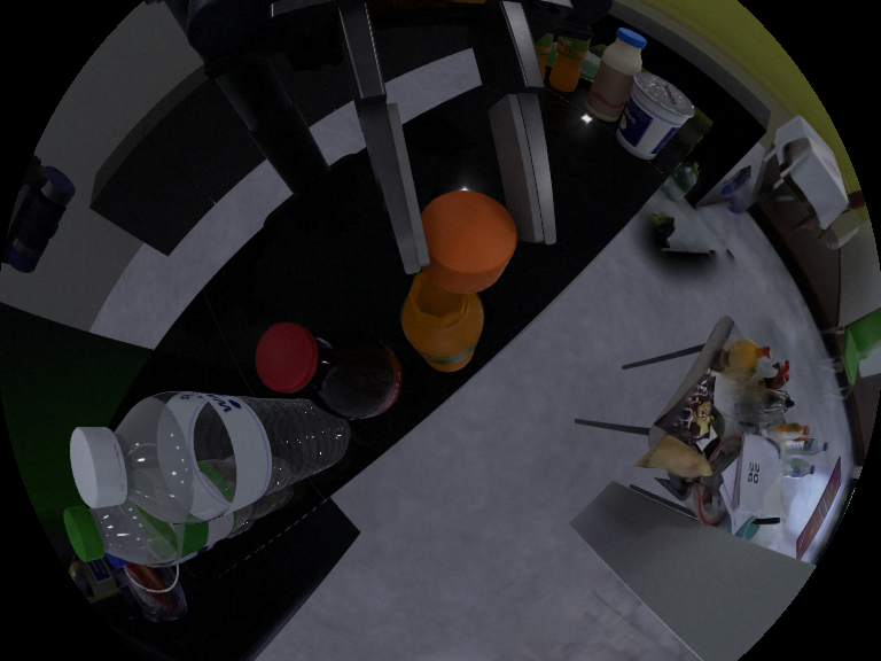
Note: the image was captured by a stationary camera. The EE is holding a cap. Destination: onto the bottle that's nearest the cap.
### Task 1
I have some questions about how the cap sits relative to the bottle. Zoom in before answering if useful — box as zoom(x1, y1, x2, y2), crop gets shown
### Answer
zoom(380, 220, 540, 380)
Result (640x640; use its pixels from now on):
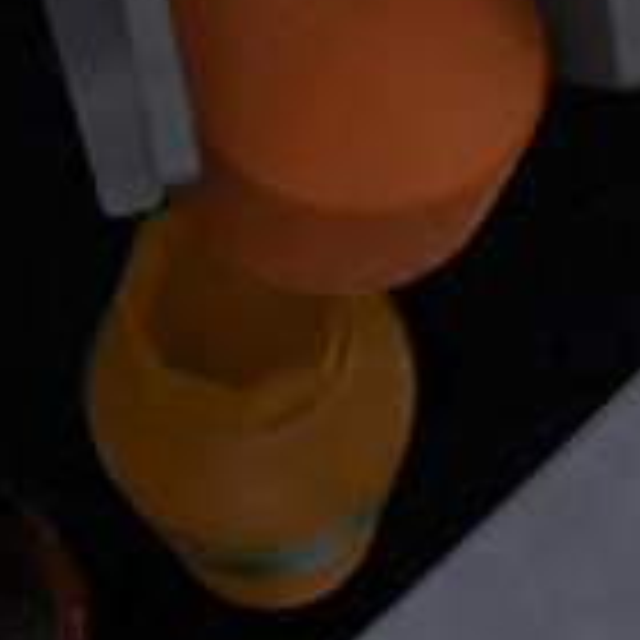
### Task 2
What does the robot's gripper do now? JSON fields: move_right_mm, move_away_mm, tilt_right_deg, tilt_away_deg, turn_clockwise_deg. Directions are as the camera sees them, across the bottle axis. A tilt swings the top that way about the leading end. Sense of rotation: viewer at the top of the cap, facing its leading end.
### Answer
{"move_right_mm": -10.8, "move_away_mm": -3.9, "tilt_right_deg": -7, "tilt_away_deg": 0, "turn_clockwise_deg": 0}
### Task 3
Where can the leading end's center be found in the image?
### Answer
(328, 130)
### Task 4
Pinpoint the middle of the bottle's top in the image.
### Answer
(232, 287)
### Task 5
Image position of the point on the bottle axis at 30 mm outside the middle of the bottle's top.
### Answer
(212, 174)
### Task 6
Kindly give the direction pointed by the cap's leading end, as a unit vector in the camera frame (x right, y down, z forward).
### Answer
[-0.06, 0.22, 0.97]
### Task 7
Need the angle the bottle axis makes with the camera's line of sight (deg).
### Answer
20°
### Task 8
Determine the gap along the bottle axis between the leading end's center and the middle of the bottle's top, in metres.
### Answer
0.0292 m
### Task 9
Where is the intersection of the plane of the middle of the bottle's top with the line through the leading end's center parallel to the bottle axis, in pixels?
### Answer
(325, 248)
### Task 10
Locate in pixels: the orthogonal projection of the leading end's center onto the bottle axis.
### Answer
(212, 178)
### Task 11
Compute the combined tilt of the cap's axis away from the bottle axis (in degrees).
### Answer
7°
